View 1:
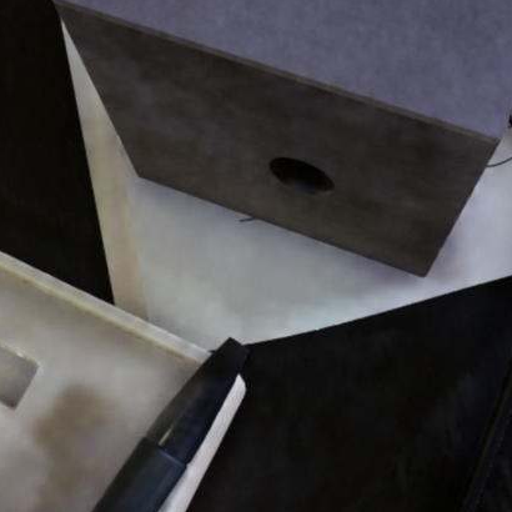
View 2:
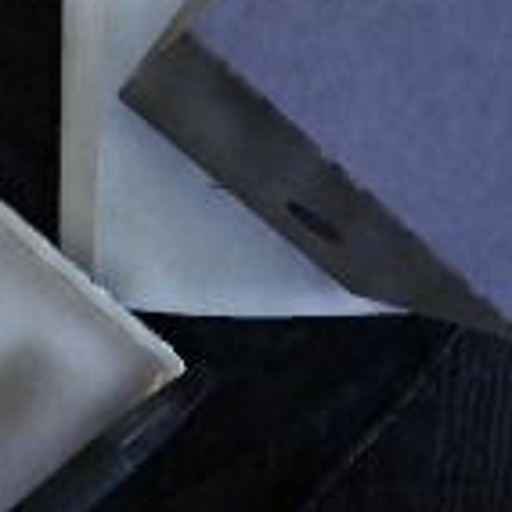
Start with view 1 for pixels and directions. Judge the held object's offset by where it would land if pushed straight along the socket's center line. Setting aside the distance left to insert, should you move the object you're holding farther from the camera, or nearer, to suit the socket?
Nearer

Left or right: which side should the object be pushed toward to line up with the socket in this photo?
left

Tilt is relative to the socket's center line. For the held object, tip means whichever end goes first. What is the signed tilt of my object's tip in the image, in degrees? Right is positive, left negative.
12°

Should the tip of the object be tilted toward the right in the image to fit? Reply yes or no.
no

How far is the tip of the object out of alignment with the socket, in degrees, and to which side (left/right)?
12 degrees, right

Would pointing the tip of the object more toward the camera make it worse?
Yes
